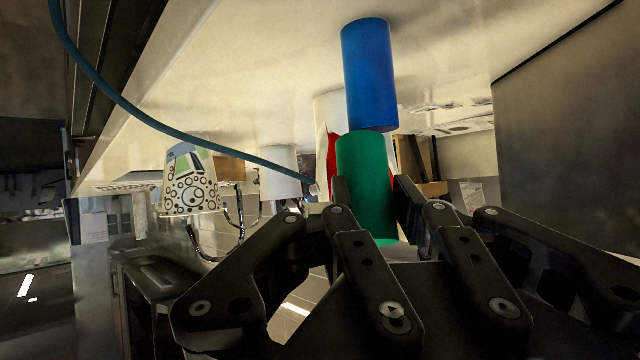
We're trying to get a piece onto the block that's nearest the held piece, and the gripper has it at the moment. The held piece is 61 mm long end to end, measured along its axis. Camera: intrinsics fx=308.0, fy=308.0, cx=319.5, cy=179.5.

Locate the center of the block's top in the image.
x=373, y=130
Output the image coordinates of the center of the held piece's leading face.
x=359, y=141
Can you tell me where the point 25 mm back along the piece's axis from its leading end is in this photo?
x=363, y=180
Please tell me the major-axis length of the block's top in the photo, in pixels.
51
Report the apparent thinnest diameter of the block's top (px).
8
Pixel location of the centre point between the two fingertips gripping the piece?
x=366, y=191
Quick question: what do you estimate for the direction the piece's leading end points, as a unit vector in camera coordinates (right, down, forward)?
[-0.05, -0.93, 0.35]
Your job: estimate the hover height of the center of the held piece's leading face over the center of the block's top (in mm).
5.5
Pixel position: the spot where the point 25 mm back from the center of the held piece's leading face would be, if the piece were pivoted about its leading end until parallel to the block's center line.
x=363, y=183
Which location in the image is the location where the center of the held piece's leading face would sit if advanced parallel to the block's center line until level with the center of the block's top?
x=358, y=132
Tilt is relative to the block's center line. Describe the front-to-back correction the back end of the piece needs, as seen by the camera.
Leaning away from the camera
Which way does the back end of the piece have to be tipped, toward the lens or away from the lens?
Away from the lens
